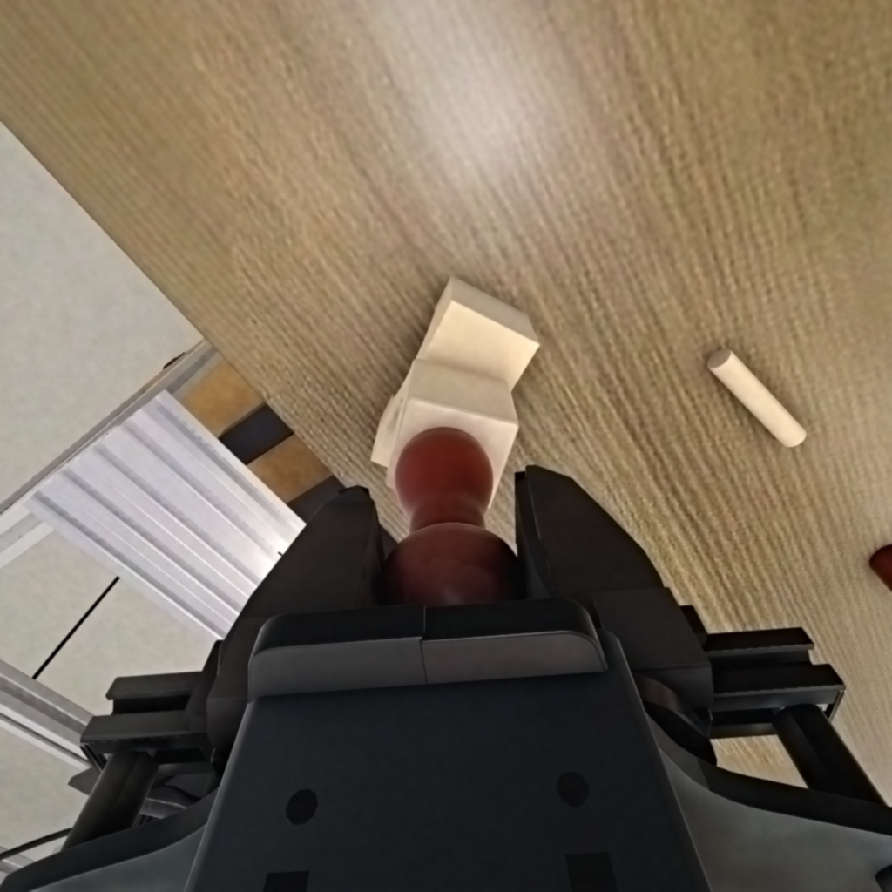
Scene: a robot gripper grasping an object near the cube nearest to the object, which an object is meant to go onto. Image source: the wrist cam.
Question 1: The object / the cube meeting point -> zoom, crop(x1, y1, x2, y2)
crop(290, 290, 670, 670)
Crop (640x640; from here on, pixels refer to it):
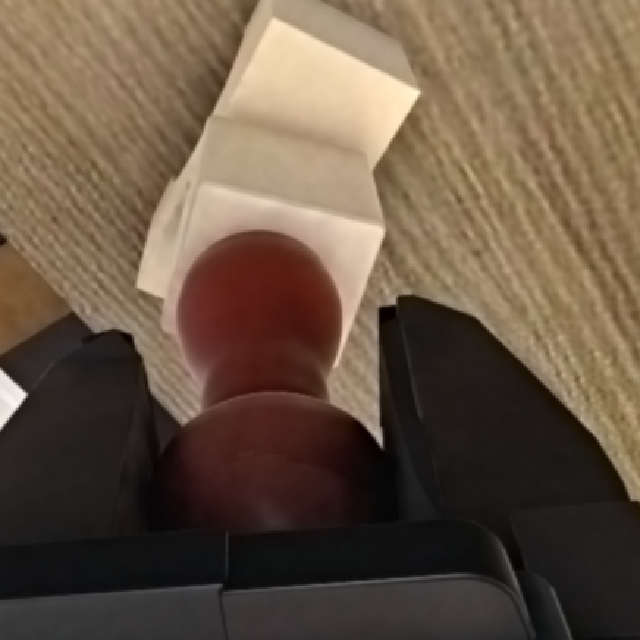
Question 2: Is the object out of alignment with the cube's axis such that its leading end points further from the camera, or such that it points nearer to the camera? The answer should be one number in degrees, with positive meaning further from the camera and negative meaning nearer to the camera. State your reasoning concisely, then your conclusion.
If it were straight, the object would be seen about 33° from end-on
It's seen about 30° from end-on
Its back end leans 33 - 30 = 3° nearer to the camera, so its leading end points further from the camera
Answer: 3
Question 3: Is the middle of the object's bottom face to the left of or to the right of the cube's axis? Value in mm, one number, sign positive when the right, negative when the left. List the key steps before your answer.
Leading end at [257, 296], cube at [271, 283]
Gap along the axis ≈ 2.3 mm
Pushed straight on, it lands at [257, 288]
Its miss has a component of 13.5 px to the left
Scale that way ≈ 6.32 px/mm
Offset = 13.5 / 6.32 = 2.1 mm
Answer: -2.1
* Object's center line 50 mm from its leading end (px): [274, 530]
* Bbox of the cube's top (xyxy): [157, 180, 393, 374]
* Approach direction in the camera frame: [0.01, -0.51, 0.86]
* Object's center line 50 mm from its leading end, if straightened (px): [252, 547]
